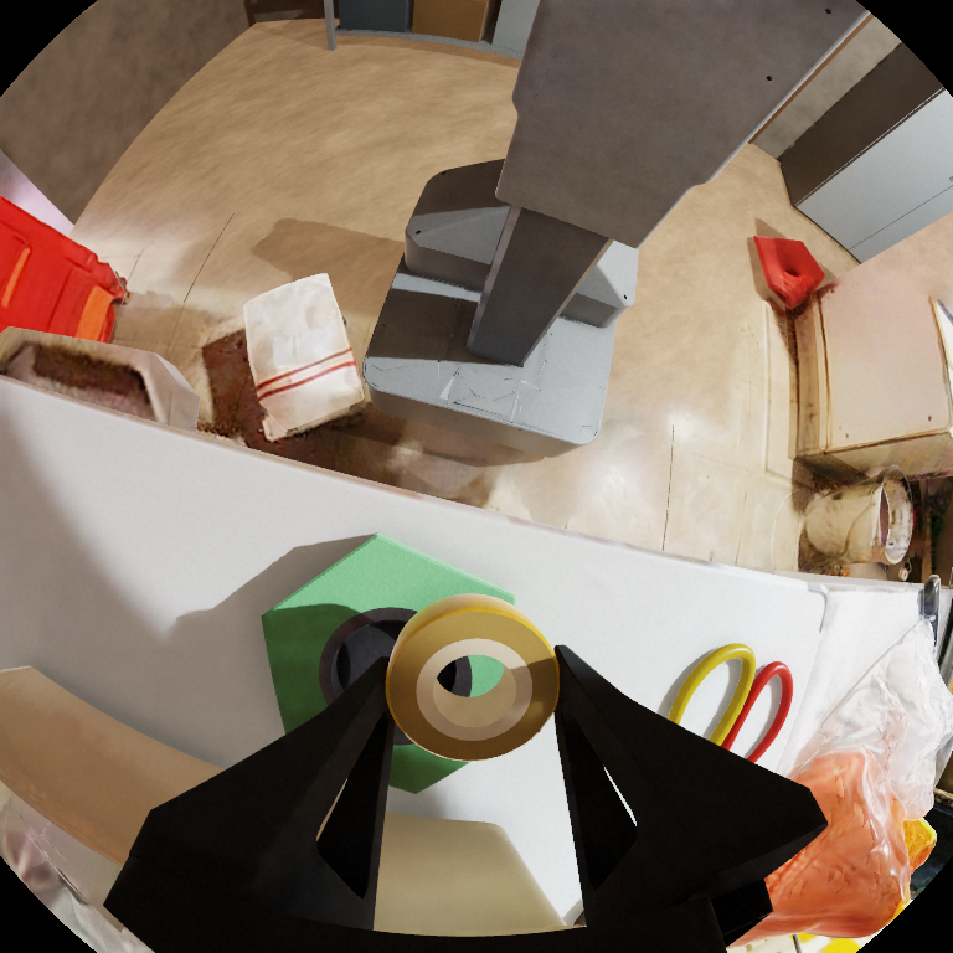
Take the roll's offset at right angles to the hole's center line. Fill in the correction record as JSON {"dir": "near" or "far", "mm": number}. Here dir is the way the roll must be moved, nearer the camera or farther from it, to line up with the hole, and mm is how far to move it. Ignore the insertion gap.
{"dir": "far", "mm": 13.8}

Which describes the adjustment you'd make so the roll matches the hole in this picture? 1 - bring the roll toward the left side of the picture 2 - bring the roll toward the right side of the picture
1

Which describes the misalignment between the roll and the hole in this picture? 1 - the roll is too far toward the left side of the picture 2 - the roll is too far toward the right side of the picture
2

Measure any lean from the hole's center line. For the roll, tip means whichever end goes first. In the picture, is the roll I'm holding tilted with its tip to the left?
No
